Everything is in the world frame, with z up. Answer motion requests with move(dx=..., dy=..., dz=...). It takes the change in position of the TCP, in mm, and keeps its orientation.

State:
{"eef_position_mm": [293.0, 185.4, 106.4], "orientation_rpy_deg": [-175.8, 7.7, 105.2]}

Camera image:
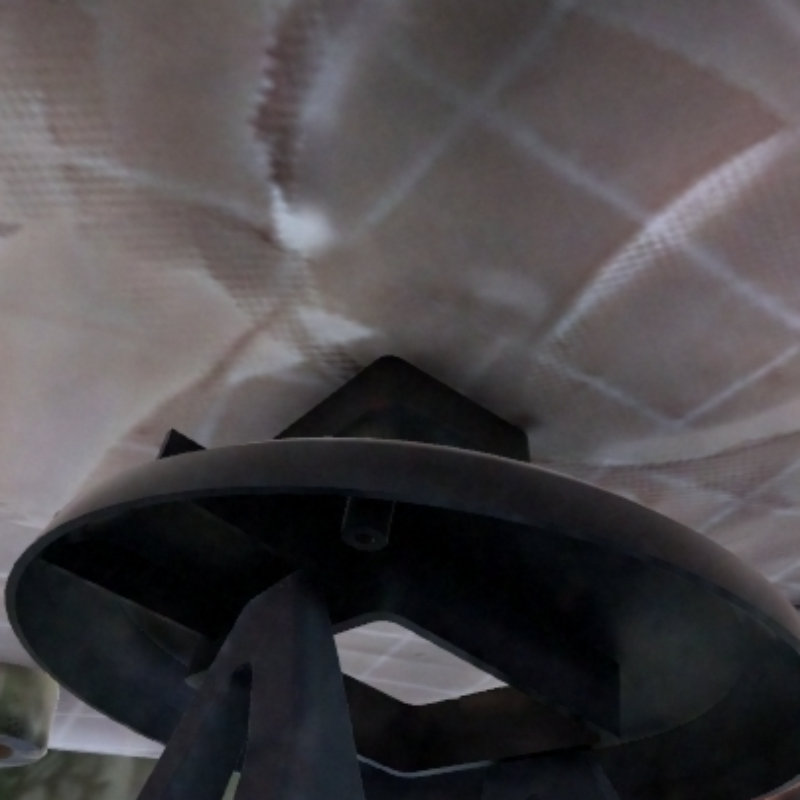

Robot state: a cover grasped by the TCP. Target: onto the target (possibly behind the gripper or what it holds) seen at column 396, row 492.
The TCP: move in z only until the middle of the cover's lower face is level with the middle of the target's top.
move(dx=0.0, dy=0.0, dz=-42.7)
